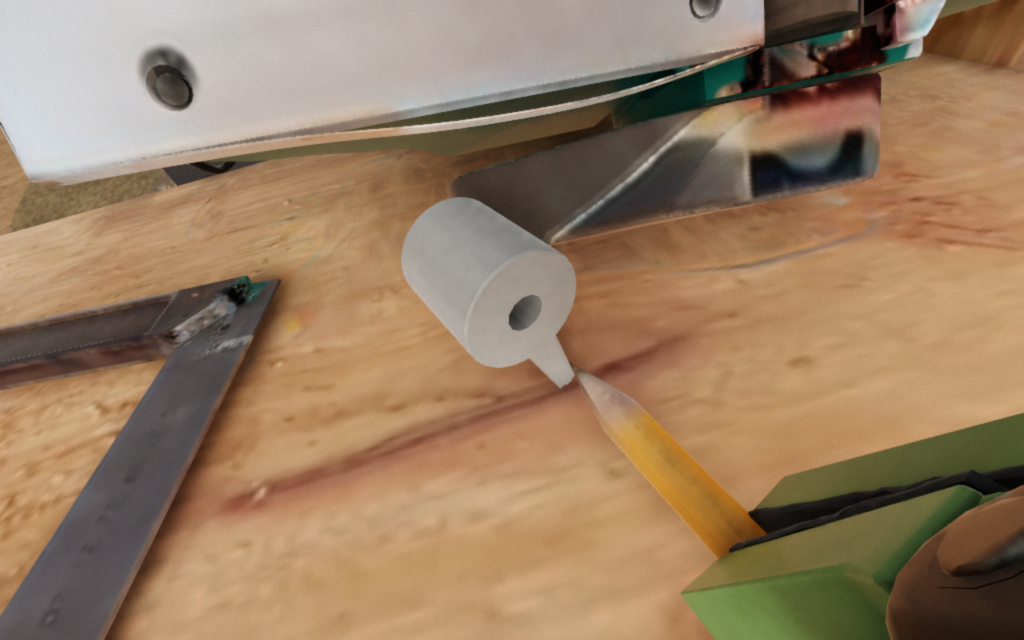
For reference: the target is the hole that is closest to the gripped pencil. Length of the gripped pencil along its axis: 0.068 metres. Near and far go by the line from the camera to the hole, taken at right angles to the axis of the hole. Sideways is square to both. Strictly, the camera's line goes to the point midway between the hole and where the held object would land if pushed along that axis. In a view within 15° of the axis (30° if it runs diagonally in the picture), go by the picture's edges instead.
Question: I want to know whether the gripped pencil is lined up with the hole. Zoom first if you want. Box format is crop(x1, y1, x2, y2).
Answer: crop(430, 270, 730, 570)
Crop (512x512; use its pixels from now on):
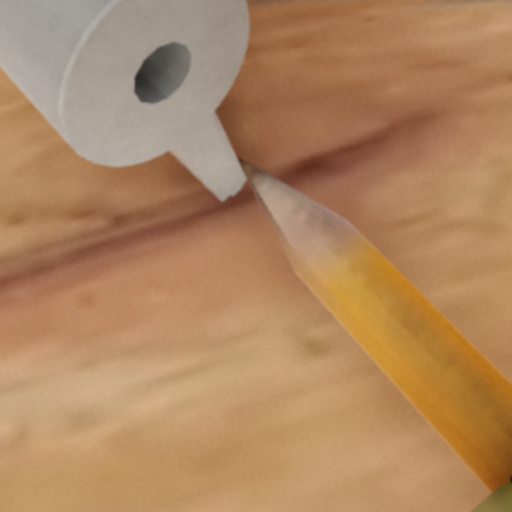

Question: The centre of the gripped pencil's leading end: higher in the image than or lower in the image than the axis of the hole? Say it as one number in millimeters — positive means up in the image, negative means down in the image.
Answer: -1.7

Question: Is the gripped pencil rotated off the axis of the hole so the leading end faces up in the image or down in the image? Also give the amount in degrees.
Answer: up, 5°

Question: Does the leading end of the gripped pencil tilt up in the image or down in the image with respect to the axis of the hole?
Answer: up

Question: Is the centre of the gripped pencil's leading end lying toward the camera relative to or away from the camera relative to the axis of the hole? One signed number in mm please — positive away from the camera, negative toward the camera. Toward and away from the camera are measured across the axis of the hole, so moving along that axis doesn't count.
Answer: 1.4
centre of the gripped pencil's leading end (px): [236, 156]
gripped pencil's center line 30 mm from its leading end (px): [459, 392]
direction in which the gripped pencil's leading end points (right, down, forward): [-0.53, -0.59, 0.61]
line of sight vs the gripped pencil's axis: 62°
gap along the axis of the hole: 14.3 mm
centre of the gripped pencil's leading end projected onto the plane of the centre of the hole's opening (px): [159, 88]
